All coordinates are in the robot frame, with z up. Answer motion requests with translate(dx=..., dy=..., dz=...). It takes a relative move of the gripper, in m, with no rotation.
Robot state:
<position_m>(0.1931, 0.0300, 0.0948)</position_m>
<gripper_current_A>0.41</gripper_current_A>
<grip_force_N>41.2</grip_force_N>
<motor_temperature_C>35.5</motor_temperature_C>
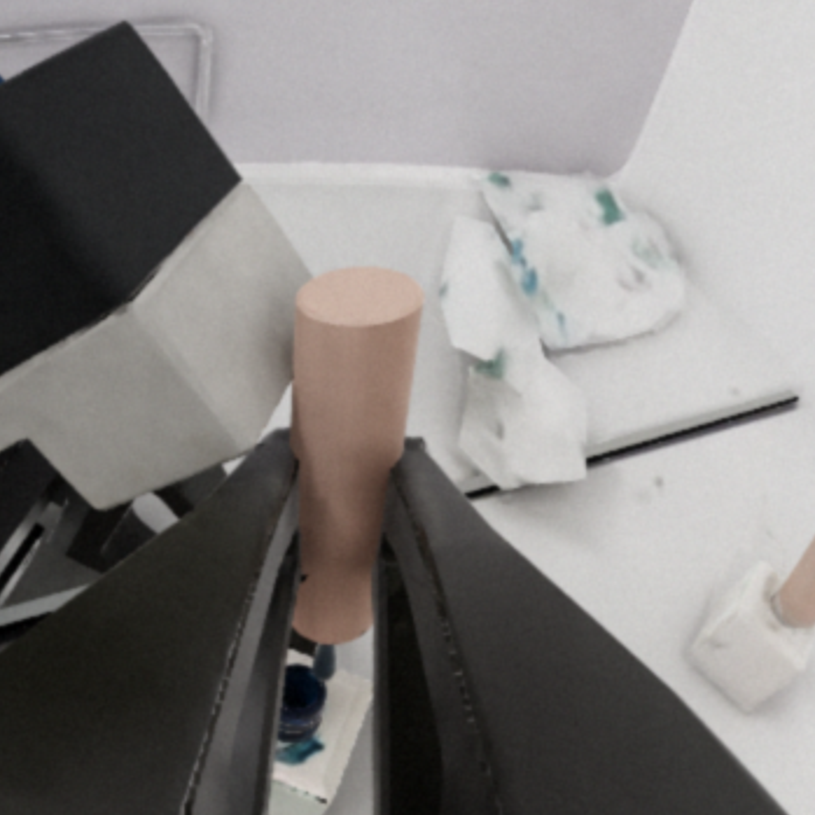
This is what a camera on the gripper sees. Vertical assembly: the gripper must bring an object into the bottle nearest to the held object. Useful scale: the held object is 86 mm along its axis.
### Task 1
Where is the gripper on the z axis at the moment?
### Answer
0.0948 m
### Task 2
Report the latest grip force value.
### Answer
41.2 N
